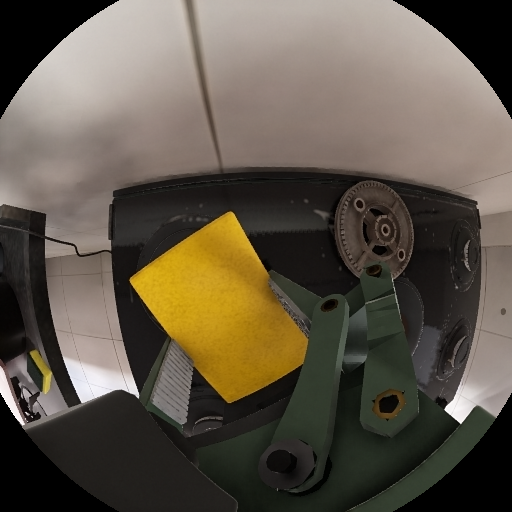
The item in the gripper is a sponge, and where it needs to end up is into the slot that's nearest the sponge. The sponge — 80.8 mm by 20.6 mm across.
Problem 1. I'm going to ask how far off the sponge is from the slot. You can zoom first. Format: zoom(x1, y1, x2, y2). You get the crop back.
zoom(110, 190, 410, 490)
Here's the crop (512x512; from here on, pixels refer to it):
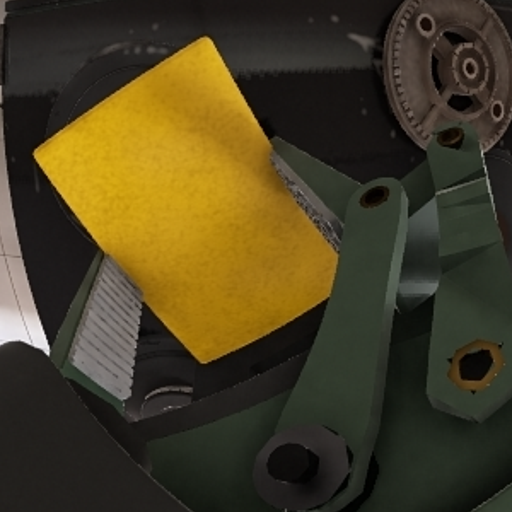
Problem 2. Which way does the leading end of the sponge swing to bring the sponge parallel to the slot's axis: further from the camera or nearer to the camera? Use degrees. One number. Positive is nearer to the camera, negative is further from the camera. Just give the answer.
5
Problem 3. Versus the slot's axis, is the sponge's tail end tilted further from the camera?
no
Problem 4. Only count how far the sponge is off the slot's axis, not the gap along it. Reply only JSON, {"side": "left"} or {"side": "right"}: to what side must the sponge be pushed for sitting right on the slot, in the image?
{"side": "right"}
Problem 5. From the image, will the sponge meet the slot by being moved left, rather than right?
No
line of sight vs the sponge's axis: 53°
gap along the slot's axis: 2.48 cm
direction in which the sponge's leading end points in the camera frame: [0.52, 0.85, 0.12]
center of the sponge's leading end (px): (274, 316)
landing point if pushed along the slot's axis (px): (301, 347)
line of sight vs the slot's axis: 50°
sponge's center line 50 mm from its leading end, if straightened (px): (211, 235)
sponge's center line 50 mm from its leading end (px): (213, 238)
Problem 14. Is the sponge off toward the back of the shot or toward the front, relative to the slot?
Toward the back
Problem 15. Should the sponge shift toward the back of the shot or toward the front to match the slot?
Toward the front
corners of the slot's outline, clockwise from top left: (248, 367), (384, 283), (404, 302), (252, 395)
